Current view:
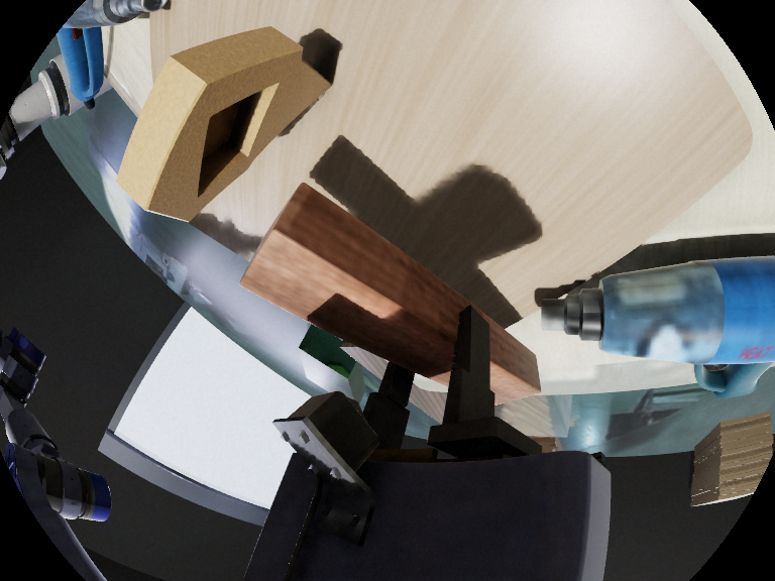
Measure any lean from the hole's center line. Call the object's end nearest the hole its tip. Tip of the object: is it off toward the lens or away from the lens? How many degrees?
Toward the lens, 8°
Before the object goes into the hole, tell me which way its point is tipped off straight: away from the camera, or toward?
Toward
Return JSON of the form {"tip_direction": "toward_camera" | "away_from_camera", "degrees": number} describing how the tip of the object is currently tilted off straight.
{"tip_direction": "toward_camera", "degrees": 8}
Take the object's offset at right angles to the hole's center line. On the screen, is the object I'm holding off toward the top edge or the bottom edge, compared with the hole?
bottom
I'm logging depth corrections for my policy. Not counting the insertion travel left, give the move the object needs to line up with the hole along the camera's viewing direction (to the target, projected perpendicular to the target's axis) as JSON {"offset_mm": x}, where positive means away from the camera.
{"offset_mm": -16.0}
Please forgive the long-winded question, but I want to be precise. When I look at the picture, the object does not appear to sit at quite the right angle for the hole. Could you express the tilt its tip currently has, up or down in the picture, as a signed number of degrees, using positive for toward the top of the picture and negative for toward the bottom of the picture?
-7°
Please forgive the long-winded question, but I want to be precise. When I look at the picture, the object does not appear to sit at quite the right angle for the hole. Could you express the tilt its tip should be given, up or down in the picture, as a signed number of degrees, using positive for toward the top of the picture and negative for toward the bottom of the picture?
+7°
